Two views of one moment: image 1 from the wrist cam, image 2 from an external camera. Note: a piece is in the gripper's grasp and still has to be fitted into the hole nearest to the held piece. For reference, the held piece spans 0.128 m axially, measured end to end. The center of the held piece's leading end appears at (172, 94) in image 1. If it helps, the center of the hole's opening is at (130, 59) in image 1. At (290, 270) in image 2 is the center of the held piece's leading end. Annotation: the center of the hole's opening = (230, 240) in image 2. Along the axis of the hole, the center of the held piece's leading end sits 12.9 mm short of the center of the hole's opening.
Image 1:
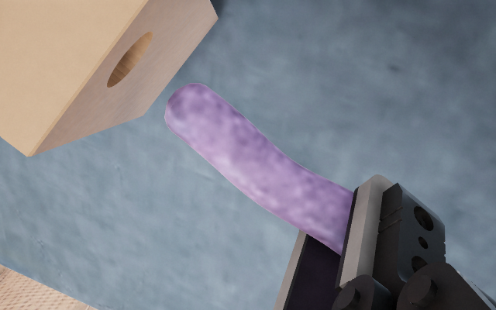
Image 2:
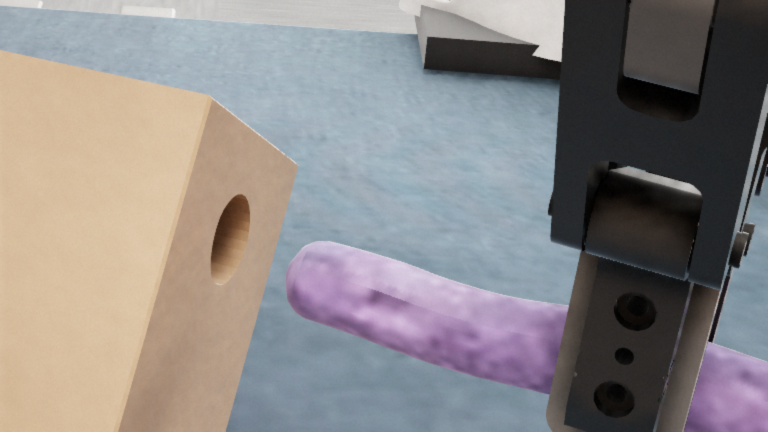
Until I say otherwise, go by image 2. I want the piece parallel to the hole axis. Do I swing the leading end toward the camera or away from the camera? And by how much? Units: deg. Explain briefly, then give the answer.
Leading end at (290, 270)
50 mm back along its center line: (552, 355)
If it were straight, that would be at (558, 336)
The difference has a component of 1.2 px toward the camera
At about 0.76 px/mm, that's 1.2 / 0.76 = 1.6 mm
Its back end leans asin(1.6 / 50) = 2° that way, so its leading end points away from the camera
Answer: 2° toward
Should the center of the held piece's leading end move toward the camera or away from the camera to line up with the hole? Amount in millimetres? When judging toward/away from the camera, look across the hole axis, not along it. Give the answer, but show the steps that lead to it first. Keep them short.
Image 2: leading end at (290, 270), hole at (230, 240)
Image 1: leading end at (172, 94), hole at (130, 59)
Let g be the gap along the axis, d the offset away from image 2's camera, and s the offset downward in image 2
s ≈ 2.8 mm
In image 2 it looks 11.8 mm out along the axis: 0.94 g + 0.35 d = 11.8
In image 1 it looks 0.1 mm across the axis (down is positive): -0.98 d - 0.2 s = 0.1
Solving: g = 12.8 mm, d = -0.7 mm
Answer: 0.7 mm away
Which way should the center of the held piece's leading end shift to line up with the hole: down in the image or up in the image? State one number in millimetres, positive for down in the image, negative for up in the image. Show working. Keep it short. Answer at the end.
Leading end at (290, 270), hole at (230, 240)
Gap along the axis ≈ 12.9 mm
Pushed straight in, it lands at (225, 254)
Its miss has a component of 15.3 px down in the image
Scale that way ≈ 5.45 px/mm
Offset = 15.3 / 5.45 = 2.8 mm
Answer: -2.8
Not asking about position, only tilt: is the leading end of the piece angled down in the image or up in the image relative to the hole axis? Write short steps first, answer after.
Leading end at (290, 270)
50 mm back along its center line: (552, 355)
If it were straight, that would be at (558, 336)
The difference has a component of 20.3 px down in the image
At about 5.82 px/mm, that's 20.3 / 5.82 = 3.5 mm
Its back end leans asin(3.5 / 50) = 4° that way, so its leading end points up in the image
Answer: up
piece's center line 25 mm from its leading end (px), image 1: (247, 155)
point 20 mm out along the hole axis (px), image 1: (194, 111)
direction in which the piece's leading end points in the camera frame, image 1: [-0.76, -0.63, -0.18]
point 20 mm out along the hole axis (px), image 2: (332, 264)
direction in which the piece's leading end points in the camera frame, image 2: [-0.91, -0.28, 0.29]
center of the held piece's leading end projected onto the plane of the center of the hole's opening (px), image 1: (132, 61)
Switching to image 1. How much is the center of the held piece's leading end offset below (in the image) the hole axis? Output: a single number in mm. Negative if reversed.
0.1
